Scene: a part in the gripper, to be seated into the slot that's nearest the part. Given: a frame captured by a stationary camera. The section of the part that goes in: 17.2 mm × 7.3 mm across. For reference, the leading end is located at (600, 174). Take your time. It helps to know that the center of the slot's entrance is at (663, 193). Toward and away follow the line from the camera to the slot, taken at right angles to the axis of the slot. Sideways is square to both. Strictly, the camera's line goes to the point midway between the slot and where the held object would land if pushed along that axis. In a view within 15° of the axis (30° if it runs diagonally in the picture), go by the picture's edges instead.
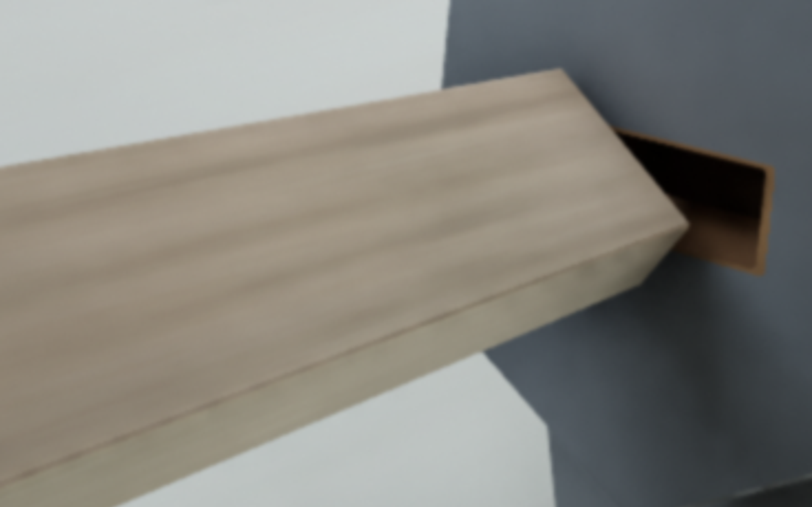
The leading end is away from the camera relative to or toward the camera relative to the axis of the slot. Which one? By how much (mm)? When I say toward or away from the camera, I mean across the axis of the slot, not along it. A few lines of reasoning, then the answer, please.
Leading end at (600, 174), slot at (663, 193)
Gap along the axis ≈ 1.3 mm
Pushed straight in, it lands at (610, 170)
Its miss has a component of 43.0 px away from the camera
Scale that way ≈ 10.25 px/mm
Offset = 43.0 / 10.25 = 4.2 mm
So: away, 4.2 mm

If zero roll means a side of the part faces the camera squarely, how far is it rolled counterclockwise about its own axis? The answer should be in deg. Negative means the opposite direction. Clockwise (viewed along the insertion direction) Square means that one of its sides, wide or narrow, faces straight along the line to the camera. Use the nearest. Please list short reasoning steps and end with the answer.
Across its leading end, its midline runs from (538, 97) to (667, 255)
Square to the camera, that would run from (573, 71) to (628, 279)
So it's rolled about 29° counterclockwise
So: 29

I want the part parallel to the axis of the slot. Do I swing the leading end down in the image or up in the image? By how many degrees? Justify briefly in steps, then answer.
Leading end at (600, 174)
30 mm back along its center line: (321, 257)
If it were straight, that would be at (323, 270)
The difference has a component of 13.1 px up in the image
At about 16.24 px/mm, that's 13.1 / 16.24 = 0.8 mm
Its tail end leans asin(0.8 / 30) = 2° that way, so its leading end points down in the image
So: up, 2 deg

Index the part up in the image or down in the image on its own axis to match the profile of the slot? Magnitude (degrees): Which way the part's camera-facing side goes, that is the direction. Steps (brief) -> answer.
Across its leading end, its midline runs from (538, 97) to (667, 255)
Matched to the slot, that would run from (516, 151) to (690, 198)
So it's rolled about 35° down in the image
So: up, 35 deg

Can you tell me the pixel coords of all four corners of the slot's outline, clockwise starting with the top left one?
(576, 121), (766, 169), (755, 270), (567, 216)
